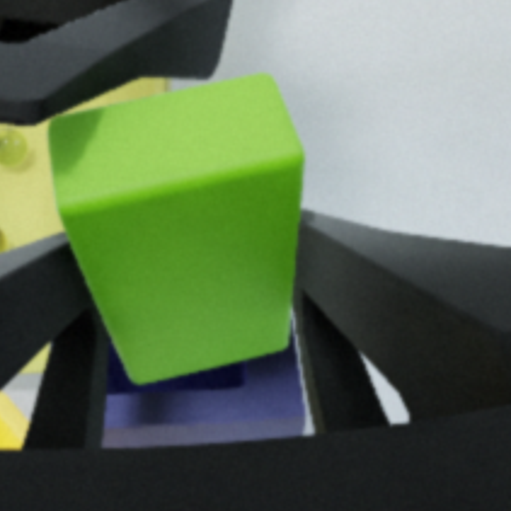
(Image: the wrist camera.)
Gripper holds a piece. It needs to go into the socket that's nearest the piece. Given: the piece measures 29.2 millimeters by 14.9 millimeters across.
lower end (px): (202, 334)
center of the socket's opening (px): (165, 354)
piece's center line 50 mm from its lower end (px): (176, 175)
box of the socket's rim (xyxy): [84, 313, 248, 395]
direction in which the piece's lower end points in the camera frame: [0.02, 0.65, 0.76]
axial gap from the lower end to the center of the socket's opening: 10 mm
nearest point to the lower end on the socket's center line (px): (160, 329)
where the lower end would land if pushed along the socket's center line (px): (205, 359)
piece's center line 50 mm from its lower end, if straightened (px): (181, 137)
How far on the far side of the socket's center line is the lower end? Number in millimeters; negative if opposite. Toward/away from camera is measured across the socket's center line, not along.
-3
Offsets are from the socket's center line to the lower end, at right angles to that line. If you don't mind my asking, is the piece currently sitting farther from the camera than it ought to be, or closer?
closer
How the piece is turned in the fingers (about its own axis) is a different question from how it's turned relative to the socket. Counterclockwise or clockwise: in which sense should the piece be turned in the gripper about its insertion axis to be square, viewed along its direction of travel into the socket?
Clockwise
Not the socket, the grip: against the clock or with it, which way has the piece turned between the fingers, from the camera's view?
against
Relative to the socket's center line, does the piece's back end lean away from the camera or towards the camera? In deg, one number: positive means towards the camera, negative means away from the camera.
7
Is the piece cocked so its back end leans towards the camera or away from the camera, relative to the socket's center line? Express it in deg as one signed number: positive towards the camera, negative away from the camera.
7
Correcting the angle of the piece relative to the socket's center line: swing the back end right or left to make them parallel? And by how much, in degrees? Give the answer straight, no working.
right, 2°
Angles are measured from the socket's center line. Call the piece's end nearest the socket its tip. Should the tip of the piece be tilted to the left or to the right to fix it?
The tip should be tilted to the left.
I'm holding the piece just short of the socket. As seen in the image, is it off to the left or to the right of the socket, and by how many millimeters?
To the right, 8 mm
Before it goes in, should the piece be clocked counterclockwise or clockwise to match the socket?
clockwise
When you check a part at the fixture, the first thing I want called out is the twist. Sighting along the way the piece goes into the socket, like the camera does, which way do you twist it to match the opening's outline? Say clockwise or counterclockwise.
clockwise
